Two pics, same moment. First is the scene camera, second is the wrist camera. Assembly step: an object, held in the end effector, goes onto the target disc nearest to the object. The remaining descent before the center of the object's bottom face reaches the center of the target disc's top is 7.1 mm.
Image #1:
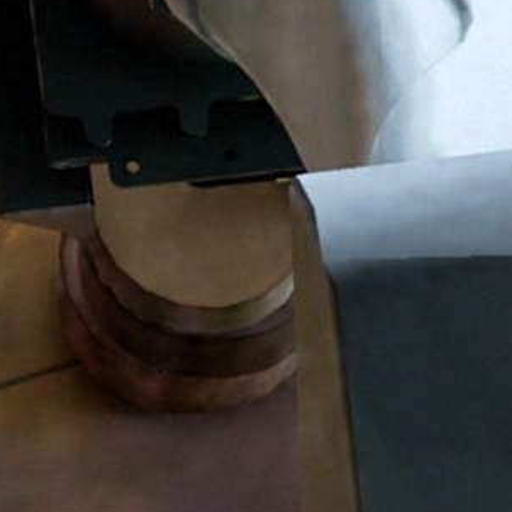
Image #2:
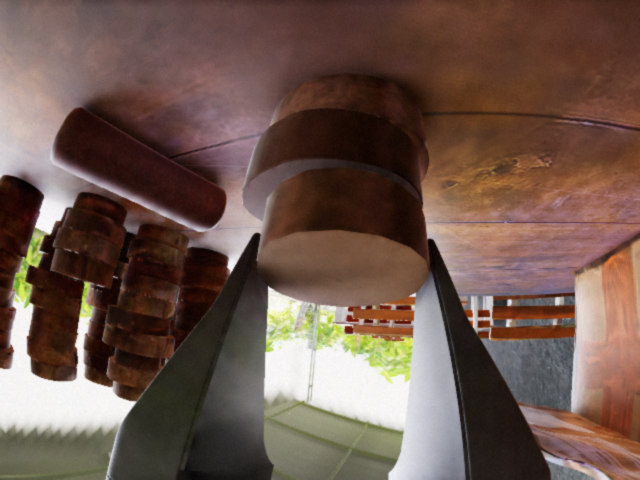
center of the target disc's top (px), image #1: (209, 215)
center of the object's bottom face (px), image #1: (198, 221)
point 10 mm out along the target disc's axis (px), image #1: (212, 191)
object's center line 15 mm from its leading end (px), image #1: (201, 196)
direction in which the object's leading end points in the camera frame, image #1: [0.00, 0.37, 0.93]
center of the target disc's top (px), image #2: (334, 213)
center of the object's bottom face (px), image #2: (343, 226)
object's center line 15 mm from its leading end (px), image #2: (341, 269)
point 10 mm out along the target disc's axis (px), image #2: (332, 240)
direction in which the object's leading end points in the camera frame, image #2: [0.08, -0.87, 0.48]
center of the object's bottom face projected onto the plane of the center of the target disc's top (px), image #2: (345, 207)
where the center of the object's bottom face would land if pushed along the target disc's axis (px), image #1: (197, 237)

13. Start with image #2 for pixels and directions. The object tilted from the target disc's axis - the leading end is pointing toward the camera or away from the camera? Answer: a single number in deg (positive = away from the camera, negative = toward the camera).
10

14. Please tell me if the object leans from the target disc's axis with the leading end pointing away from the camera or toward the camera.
away

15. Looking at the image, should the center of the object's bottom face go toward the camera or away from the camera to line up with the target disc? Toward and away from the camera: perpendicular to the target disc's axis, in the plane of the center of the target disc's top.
away

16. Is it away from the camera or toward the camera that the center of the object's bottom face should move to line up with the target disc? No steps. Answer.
away

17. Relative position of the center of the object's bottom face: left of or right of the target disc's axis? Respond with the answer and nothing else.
right

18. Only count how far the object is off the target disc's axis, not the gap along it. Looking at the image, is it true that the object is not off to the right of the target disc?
No

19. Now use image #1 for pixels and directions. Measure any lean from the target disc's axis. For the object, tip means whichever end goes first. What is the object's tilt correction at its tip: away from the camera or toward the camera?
The tip needs 10° toward the camera.

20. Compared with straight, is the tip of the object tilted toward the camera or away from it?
The tip is tilted 10° away from the camera.
